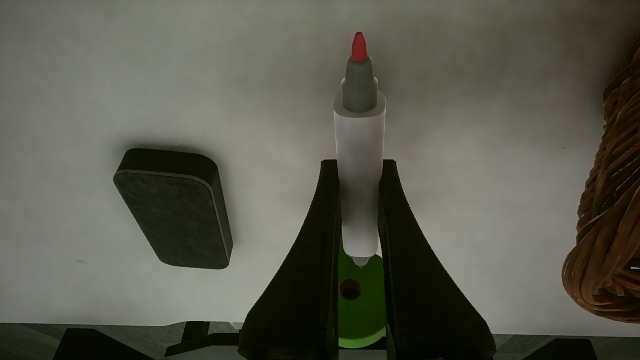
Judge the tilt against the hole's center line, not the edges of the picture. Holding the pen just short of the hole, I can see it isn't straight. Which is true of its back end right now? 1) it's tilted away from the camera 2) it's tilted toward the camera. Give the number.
1

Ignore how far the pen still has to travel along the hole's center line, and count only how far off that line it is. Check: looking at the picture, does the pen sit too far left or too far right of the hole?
Too far right

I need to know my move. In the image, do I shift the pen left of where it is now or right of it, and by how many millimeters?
Left of it, 5.7 mm

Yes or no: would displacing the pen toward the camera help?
Yes
